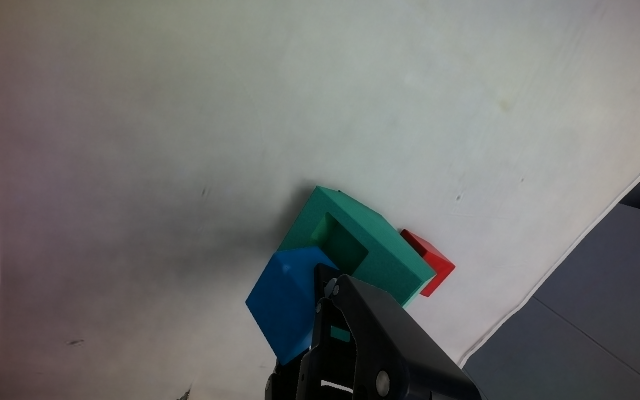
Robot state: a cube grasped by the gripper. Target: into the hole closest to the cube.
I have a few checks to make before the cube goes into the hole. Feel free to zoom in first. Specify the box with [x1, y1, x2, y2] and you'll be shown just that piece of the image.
[180, 130, 450, 400]
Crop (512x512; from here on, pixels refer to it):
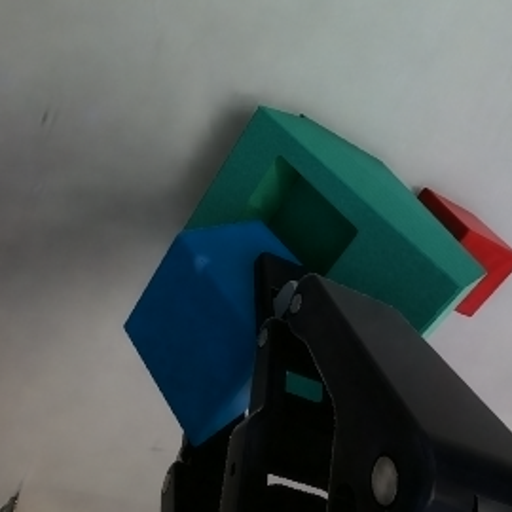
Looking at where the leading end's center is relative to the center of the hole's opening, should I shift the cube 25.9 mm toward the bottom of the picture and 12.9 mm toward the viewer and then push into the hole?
Not yet. That move goes the wrong way. Tilt the cube's rear end 3° toward the top of the picture, pivoting on its leading end. Shift the cube 25.9 mm toward the top of the picture and 12.9 mm toward the viewer. Then guide it straight in.
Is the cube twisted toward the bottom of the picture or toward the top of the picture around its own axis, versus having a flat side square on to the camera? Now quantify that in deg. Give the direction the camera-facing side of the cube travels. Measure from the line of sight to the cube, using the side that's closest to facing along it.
25° up
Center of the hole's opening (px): [284, 233]
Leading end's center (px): [268, 300]
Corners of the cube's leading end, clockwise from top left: [259, 217], [342, 304], [277, 388], [208, 296]
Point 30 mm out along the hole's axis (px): [240, 238]
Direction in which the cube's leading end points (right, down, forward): [0.58, 0.08, 0.81]
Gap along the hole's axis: 4.2 mm
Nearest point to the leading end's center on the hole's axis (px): [279, 234]
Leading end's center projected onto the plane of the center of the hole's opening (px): [274, 298]
